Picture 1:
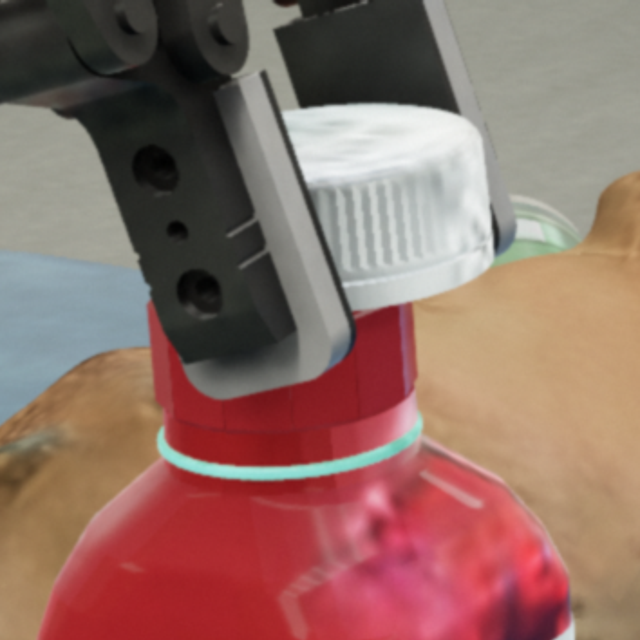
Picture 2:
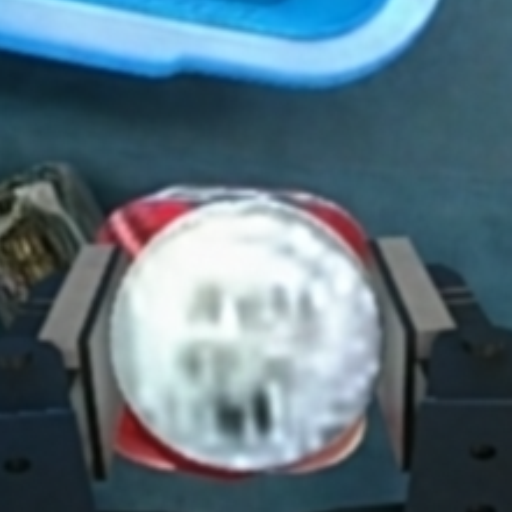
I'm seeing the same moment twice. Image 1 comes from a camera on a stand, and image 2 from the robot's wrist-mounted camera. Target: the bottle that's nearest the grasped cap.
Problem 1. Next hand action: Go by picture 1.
Shift the grasped cap 7.7 mm left and 9.7 mm away from the camera. Then slide it straight on.
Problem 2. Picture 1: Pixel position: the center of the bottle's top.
(279,292)
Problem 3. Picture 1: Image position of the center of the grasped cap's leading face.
(337,268)
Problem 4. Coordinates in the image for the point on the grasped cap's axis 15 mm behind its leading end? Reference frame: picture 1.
(326,154)
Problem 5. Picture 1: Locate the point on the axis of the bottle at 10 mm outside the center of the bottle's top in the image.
(273,218)
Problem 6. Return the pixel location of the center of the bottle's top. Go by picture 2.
(224,385)
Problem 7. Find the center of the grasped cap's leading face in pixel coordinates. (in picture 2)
(248,323)
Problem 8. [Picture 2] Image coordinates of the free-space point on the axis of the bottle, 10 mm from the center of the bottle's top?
(221,400)
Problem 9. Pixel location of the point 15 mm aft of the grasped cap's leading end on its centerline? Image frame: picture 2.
(247,342)
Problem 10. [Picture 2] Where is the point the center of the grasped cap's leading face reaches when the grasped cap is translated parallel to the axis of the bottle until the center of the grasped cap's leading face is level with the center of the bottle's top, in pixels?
(249,317)
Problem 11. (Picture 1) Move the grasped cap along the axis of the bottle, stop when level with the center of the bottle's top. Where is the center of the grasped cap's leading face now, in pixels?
(340,309)
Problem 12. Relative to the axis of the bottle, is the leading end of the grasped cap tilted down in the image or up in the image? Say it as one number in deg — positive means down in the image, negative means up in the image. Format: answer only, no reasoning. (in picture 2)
-1
